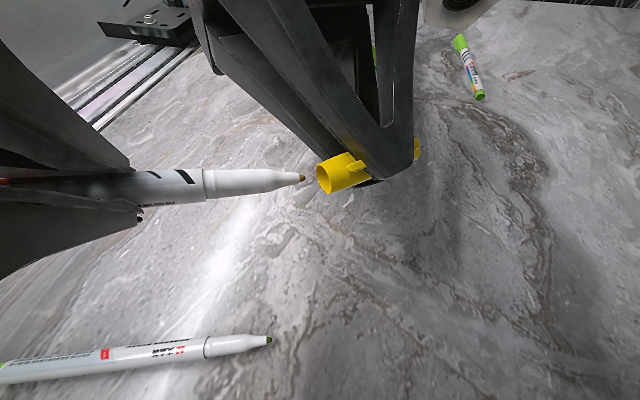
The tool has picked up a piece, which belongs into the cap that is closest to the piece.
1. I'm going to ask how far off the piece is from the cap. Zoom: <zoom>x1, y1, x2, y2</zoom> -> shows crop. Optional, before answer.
<zoom>200, 110, 340, 250</zoom>
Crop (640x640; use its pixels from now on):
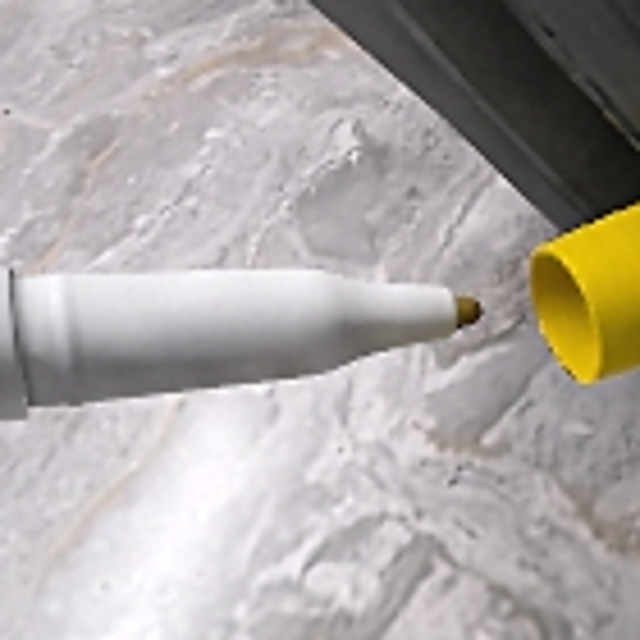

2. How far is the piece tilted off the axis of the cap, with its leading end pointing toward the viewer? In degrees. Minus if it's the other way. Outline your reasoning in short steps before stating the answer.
If it were straight, the piece would be seen about 72° from end-on
It's seen about 69° from end-on
Its tail end leans 72 - 69 = 3° toward the viewer, so its leading end points away from the viewer
So: -3

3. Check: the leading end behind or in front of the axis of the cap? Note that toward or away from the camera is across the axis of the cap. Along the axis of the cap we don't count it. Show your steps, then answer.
Leading end at [482, 310], cap at [563, 317]
Gap along the axis ≈ 3.7 mm
Pushed straight in, it lands at [523, 294]
Its miss has a component of 29.3 px away from the viewer
Scale that way ≈ 4.73 px/mm
Offset = 29.3 / 4.73 = 6.2 mm
So: Behind

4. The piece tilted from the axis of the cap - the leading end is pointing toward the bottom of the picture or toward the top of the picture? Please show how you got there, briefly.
Leading end at [482, 310]
30 mm back along its center line: [61, 340]
If it were straight, that would be at [92, 454]
The difference has a component of 116.4 px toward the top of the picture
At about 15.01 px/mm, that's 116.4 / 15.01 = 7.8 mm
Its tail end leans asin(7.8 / 30) = 15° that way, so its leading end points toward the bottom of the picture
So: Down

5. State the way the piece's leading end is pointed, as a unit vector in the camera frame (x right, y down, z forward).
[0.91, -0.11, 0.41]

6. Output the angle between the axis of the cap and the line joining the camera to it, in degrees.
68
